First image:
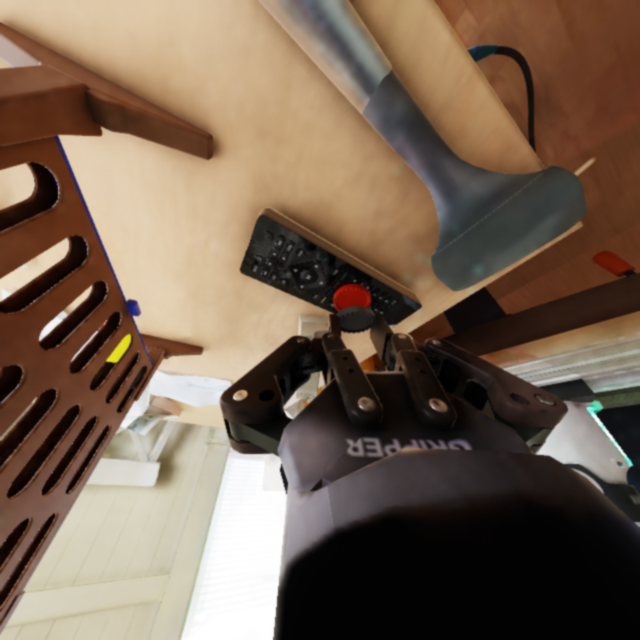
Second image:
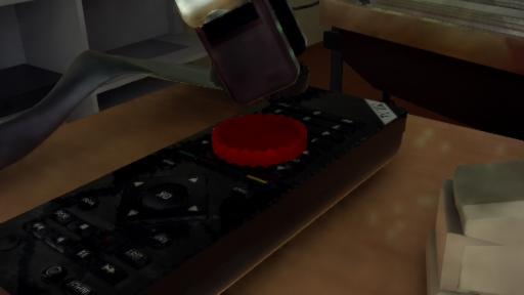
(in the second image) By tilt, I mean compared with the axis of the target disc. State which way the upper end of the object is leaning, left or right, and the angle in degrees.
Right, 7 degrees
